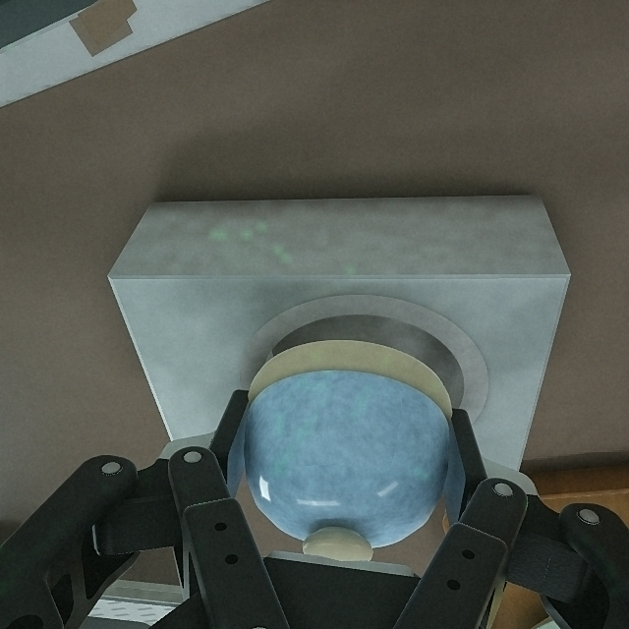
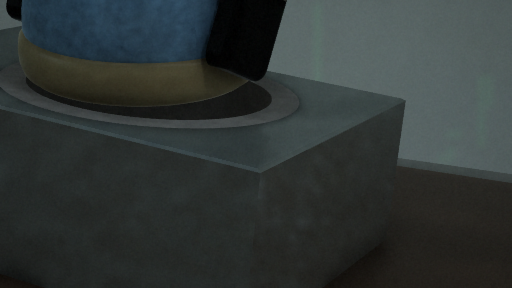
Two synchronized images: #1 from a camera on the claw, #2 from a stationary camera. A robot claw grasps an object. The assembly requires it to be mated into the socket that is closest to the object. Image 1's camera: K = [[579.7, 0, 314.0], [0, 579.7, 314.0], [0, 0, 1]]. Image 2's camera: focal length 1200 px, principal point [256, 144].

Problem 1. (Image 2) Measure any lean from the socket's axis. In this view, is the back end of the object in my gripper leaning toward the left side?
Yes
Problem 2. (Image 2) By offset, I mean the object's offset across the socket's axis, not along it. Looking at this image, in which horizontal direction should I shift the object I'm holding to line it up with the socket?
To the right.
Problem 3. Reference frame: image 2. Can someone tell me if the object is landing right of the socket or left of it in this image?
It's landing left of it.
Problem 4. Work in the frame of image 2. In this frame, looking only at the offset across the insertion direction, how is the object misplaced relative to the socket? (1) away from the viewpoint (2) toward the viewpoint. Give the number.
1
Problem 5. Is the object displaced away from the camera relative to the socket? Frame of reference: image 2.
Yes
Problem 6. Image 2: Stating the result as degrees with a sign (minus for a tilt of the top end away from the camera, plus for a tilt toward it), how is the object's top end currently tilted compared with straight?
+5.5°
